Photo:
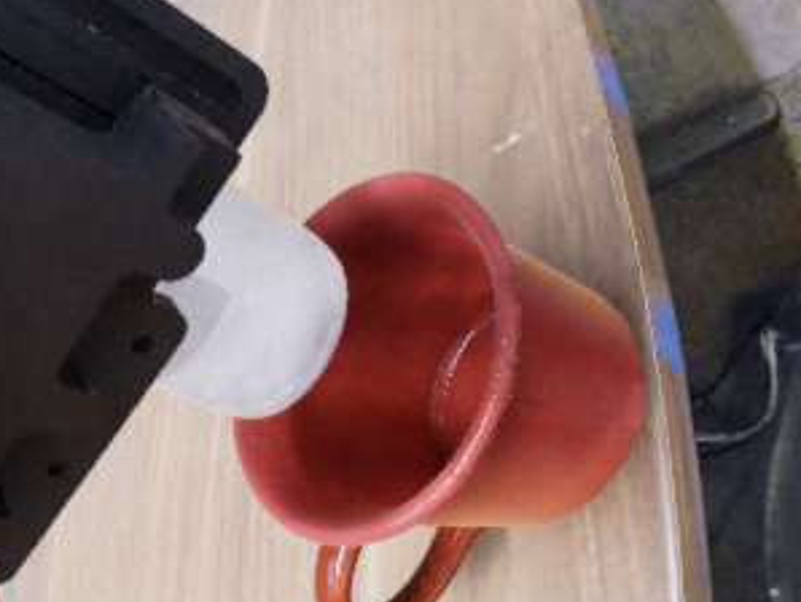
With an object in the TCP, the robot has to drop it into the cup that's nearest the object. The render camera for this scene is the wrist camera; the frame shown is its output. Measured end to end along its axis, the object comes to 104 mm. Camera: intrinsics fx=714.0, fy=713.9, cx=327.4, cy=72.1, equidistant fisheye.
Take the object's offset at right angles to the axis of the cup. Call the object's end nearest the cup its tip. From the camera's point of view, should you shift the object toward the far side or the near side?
The near side
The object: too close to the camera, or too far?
Too far
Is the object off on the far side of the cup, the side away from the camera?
Yes
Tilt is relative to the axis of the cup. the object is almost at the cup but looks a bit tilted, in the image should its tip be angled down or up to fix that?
its tip should be angled up.
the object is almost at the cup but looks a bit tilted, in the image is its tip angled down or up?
its tip is angled down.
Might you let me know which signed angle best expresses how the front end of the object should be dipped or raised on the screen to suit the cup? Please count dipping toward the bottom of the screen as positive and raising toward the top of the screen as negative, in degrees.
-7°
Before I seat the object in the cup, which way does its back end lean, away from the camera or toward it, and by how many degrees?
Away from the camera, by 6 degrees.
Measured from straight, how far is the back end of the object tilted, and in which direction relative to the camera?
6°, away from the camera
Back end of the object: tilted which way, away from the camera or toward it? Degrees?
Away from the camera, 6°
